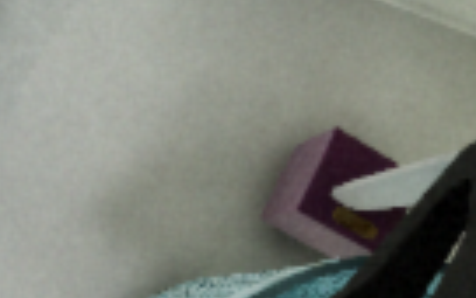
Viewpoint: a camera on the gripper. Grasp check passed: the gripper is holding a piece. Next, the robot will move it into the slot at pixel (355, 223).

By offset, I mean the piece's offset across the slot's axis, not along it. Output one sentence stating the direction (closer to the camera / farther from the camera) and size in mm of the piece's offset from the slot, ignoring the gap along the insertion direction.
The piece is 2.7 mm closer to the camera.

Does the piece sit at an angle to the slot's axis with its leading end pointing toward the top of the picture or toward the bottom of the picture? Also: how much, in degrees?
1° up

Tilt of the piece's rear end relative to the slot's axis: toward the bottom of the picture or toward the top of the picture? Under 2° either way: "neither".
neither

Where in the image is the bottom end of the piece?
x=343, y=200

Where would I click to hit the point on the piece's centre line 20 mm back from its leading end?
x=374, y=194

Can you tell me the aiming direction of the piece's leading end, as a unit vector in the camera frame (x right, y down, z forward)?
[-0.40, 0.20, 0.89]

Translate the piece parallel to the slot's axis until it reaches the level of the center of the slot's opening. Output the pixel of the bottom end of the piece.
x=342, y=200

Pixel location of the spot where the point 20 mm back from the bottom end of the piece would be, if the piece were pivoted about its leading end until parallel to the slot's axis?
x=374, y=193

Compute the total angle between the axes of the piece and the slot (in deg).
1
